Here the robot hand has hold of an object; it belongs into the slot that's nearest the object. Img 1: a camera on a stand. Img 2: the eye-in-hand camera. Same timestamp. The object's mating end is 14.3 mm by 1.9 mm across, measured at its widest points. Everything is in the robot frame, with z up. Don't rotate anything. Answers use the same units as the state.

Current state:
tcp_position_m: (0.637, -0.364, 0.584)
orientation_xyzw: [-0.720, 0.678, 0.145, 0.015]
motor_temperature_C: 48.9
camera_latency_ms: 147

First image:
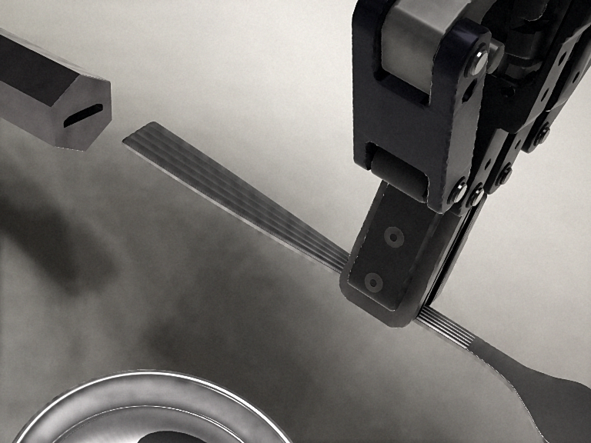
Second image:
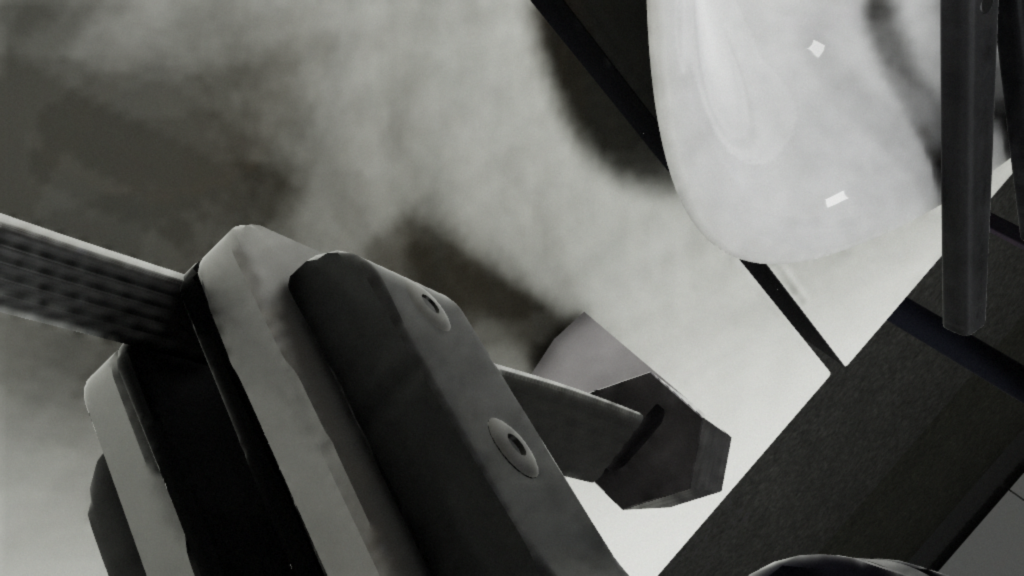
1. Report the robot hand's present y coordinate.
-0.364 m
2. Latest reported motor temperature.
48.9 C
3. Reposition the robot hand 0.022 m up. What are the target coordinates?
(0.637, -0.364, 0.606)
